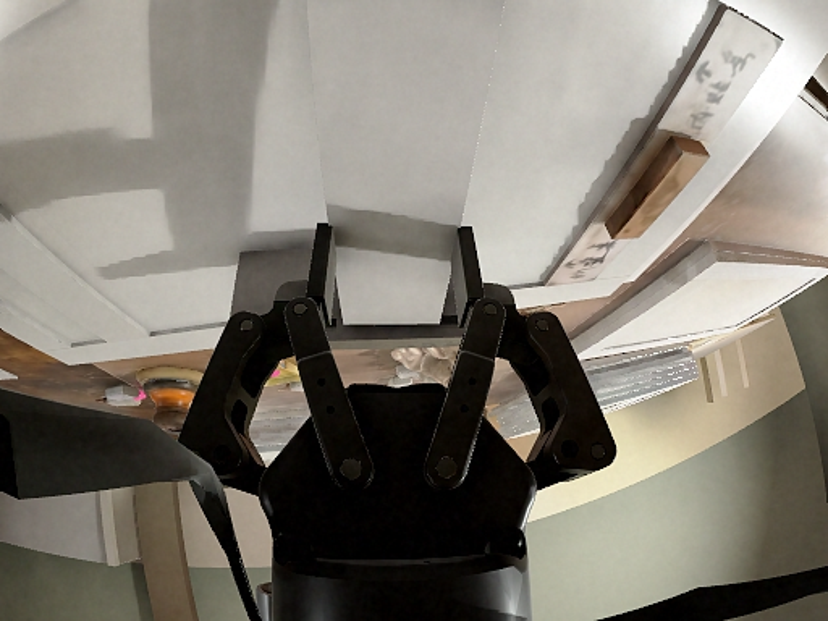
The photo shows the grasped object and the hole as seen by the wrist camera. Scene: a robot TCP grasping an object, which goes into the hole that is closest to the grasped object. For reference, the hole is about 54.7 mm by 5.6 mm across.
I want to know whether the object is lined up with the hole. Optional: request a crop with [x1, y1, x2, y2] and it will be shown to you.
[110, 0, 610, 500]
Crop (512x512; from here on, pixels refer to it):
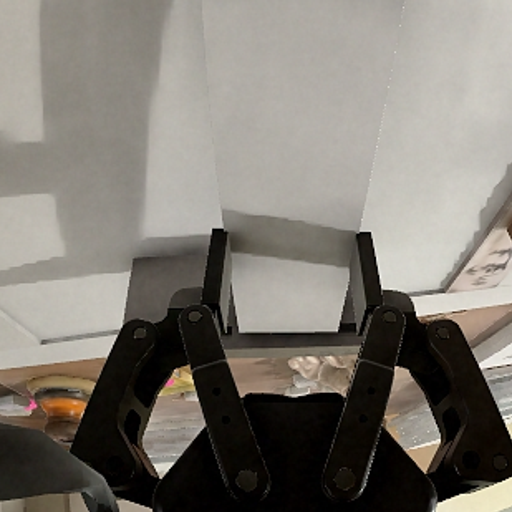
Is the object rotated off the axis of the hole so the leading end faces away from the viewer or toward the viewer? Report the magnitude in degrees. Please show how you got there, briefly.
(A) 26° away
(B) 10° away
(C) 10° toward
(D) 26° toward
If it were straight, the object would be seen about 22° from end-on
It's seen about 32° from end-on
Its rear end leans 32 - 22 = 10° away from the viewer, so its leading end points toward the viewer
Final answer: C
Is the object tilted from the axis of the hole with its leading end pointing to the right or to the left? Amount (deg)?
1° right
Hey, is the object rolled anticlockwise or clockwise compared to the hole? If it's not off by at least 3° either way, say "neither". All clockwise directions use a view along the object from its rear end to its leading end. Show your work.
Across its leading end, its midline runs from (239, 328) to (337, 328)
Matched to the hole, that would run from (239, 329) to (337, 327)
So it's rolled about 1° clockwise
Final answer: neither
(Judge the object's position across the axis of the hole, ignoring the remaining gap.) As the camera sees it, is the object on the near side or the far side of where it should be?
the near side
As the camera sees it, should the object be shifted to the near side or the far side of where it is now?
the far side
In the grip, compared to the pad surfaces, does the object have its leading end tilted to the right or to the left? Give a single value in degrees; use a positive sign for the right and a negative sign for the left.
0
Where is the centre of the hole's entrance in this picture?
(319, 328)
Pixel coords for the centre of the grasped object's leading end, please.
(288, 328)
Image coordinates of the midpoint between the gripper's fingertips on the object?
(290, 239)
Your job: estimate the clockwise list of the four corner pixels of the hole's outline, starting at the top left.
(270, 325), (366, 322), (367, 331), (270, 334)
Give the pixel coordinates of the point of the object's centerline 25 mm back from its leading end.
(289, 301)
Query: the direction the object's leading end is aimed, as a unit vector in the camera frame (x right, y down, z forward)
[-0.06, 0.55, 0.83]
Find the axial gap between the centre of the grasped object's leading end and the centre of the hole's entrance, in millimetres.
4.0
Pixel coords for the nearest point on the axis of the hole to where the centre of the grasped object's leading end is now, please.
(320, 325)
